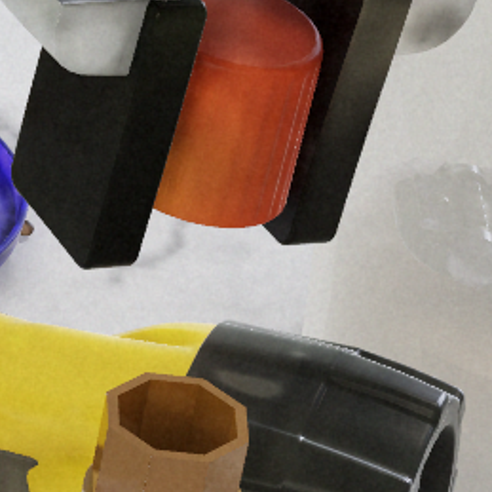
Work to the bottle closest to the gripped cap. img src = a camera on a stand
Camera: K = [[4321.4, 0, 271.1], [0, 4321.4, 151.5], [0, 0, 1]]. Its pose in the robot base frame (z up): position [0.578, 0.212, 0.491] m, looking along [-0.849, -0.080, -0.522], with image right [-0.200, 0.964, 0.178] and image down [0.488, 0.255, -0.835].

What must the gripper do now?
Swing the gripped cap's top 6° left and 2° towards the camera, pivoting on its lower end. Shift the gripped cap 4.1 mm right and 4.5 mm towards the camera. Then push it straight on.

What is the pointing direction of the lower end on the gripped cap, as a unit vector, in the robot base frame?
[0.05, -0.10, -0.99]

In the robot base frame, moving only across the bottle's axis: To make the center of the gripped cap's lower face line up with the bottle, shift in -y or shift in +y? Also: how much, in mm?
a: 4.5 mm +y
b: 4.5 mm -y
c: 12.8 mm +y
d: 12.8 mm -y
a

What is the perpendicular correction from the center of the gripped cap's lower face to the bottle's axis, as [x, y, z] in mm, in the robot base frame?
[4.1, 4.5, 0.0]

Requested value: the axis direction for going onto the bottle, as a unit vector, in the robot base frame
[0.00, 0.00, -1.00]

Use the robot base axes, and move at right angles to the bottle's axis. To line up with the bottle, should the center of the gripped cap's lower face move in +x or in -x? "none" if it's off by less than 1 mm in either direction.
+x
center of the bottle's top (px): (177, 416)
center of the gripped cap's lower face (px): (192, 175)
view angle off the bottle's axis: 55°
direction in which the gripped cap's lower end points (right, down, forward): [-0.28, 0.83, 0.49]

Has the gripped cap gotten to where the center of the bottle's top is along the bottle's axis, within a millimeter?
no
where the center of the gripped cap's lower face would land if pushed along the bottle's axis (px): (149, 389)
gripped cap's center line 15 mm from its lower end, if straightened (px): (214, 70)
